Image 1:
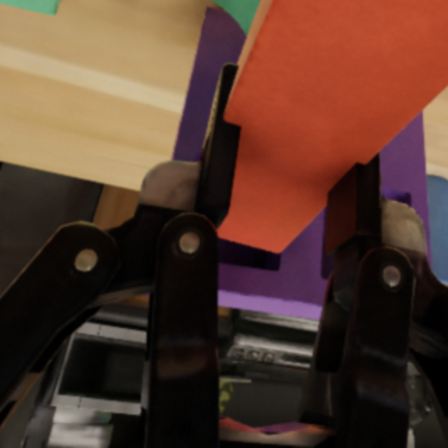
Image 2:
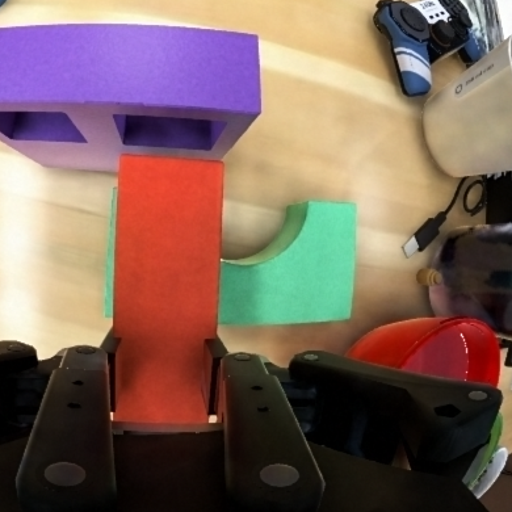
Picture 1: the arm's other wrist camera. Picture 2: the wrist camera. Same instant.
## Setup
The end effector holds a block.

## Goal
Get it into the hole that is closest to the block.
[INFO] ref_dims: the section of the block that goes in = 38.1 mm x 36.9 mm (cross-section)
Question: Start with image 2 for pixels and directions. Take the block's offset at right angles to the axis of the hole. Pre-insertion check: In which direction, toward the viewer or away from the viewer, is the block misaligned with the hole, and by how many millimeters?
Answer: Away from the viewer, 3 mm
